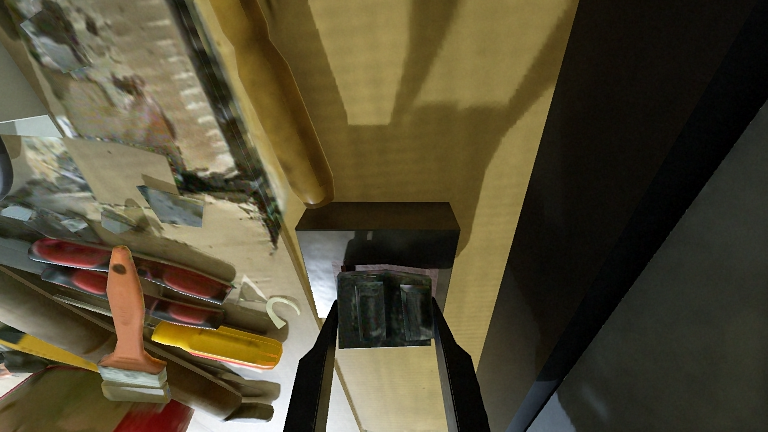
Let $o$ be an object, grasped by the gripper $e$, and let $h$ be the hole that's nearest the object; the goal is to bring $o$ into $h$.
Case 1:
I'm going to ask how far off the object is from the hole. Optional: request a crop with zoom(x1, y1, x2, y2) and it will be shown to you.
zoom(250, 200, 440, 390)
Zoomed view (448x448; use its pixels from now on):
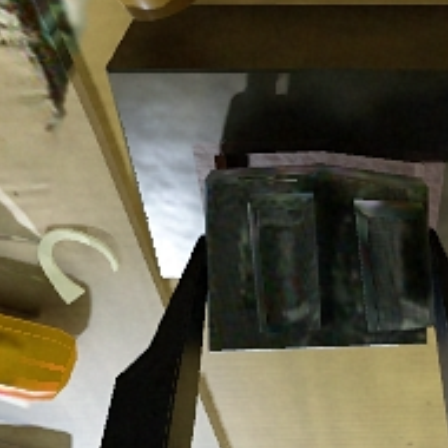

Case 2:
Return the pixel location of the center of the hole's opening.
(319, 209)

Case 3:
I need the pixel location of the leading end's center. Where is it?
(317, 245)

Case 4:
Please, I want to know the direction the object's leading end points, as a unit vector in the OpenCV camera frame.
[0.01, -0.04, 1.00]

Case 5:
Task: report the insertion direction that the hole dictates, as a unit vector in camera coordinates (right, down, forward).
[0.02, -0.55, 0.84]

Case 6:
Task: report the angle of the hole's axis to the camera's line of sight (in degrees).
50 degrees

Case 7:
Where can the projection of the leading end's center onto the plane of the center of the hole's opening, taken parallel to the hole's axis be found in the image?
(318, 208)

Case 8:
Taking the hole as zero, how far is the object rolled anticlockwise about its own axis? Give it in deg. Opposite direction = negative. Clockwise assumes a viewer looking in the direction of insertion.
1

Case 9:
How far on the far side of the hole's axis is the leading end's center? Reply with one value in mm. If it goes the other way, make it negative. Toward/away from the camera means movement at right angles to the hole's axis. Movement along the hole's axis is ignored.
-0.3

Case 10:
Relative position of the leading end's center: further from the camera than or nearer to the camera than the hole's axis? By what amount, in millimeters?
nearer, 0.3 mm

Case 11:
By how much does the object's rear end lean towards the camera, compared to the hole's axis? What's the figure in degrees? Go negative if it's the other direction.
31

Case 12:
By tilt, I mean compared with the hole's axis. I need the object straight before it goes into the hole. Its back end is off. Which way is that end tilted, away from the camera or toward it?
Toward the camera.
